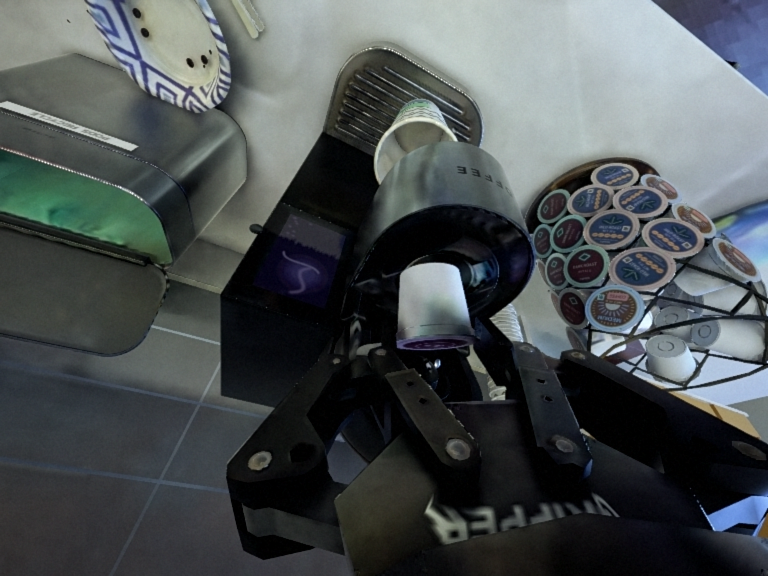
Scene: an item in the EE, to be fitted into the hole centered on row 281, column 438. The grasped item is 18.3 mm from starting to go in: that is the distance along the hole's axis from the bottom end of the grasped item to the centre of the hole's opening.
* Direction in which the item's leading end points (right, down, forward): [-0.03, -0.94, 0.34]
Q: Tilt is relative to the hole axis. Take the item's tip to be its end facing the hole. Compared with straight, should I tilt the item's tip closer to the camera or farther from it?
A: Farther from the camera.
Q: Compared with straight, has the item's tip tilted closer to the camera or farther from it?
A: Closer to the camera.
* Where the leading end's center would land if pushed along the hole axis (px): (428,254)
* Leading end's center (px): (429,274)
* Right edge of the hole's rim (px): (476,280)
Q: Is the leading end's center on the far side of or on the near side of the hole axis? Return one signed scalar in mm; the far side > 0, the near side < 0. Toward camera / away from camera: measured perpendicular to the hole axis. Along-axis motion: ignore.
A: -27.0
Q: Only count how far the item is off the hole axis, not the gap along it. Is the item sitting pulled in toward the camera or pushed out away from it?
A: Pulled in toward the camera, 27.0 mm.
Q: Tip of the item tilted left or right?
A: Left
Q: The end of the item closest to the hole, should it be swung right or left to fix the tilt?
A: It should be swung right.
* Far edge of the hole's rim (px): (438,304)
